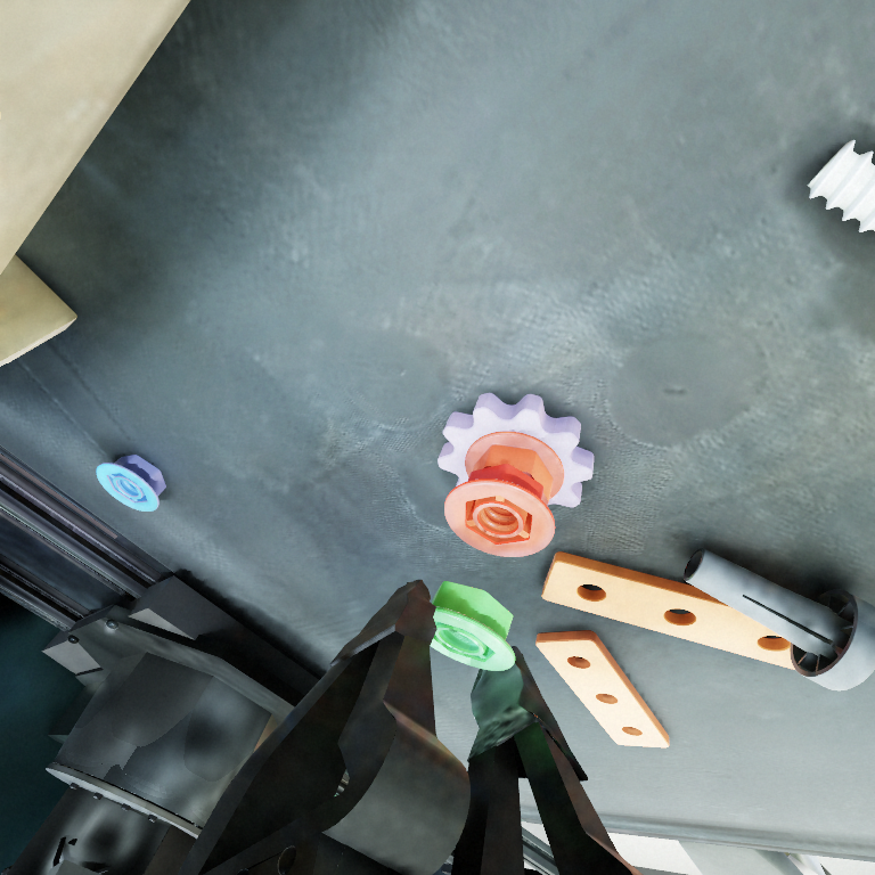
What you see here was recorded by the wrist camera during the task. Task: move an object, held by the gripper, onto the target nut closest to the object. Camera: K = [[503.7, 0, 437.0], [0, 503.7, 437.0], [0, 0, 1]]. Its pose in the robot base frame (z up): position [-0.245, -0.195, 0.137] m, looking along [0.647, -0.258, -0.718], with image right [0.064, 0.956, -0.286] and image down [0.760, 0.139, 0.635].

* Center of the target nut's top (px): (497,522)
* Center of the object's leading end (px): (472,604)
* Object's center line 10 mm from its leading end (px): (461,634)
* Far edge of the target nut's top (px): (488,555)
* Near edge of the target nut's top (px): (507,485)
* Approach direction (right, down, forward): [0.29, -0.63, 0.72]
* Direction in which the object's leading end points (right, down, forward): [0.39, -0.69, 0.61]
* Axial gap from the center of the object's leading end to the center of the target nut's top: 16.8 mm
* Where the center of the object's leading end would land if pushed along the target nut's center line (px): (484,561)
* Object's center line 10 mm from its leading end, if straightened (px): (465,633)
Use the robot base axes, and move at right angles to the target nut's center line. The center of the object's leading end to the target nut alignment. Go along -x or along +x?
-x
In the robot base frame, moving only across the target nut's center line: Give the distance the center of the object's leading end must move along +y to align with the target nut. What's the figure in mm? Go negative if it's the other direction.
4.1
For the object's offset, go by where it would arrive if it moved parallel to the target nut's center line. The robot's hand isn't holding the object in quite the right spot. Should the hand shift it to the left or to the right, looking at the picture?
It should shift it to the right.
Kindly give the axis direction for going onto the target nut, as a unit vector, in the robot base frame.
[0.00, 0.00, -1.00]
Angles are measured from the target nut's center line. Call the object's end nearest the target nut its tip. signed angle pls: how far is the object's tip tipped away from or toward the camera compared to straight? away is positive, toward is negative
-7°
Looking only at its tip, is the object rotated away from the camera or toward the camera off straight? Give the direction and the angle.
Toward the camera, 7°
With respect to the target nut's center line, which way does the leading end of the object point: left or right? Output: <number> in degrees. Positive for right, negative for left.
6
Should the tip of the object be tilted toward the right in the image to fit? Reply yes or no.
no
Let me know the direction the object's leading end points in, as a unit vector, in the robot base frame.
[-0.11, 0.12, -0.99]
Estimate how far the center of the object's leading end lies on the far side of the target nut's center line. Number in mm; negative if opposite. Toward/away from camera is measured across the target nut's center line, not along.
21.8
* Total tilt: 9°
